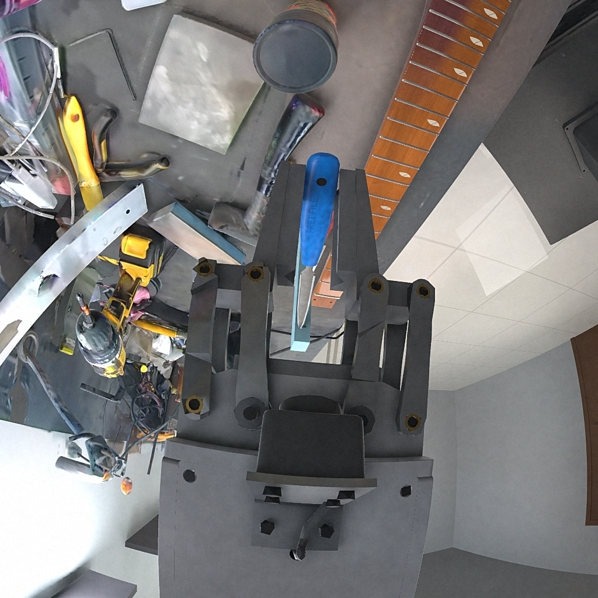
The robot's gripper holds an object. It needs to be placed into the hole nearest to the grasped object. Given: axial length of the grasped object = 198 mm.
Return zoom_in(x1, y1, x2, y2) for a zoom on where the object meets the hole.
zoom_in(240, 280, 340, 380)
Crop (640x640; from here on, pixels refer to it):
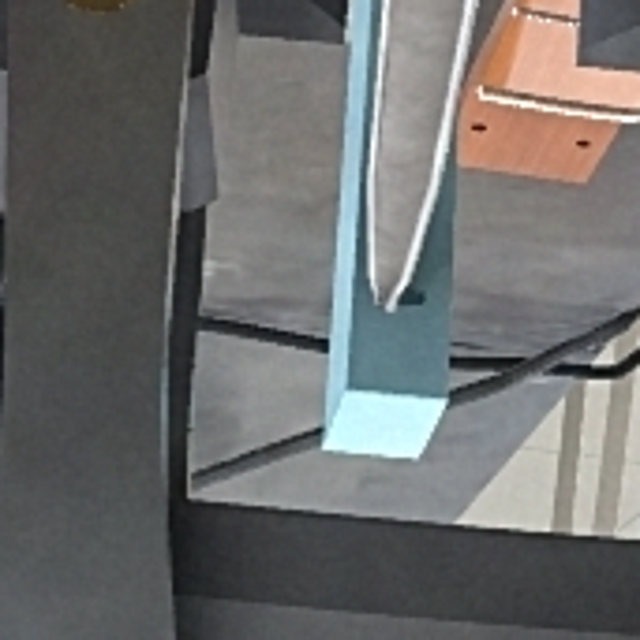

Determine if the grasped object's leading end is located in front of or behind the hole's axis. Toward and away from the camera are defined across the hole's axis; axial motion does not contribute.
in front

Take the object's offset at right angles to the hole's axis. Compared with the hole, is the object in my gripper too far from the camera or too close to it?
It's too close to the camera.
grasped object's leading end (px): (386, 306)
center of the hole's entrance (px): (399, 296)
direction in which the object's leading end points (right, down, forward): [-0.05, 0.48, 0.88]
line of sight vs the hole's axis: 24 deg
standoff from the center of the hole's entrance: 0.8 mm
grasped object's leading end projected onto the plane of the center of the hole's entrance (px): (385, 308)
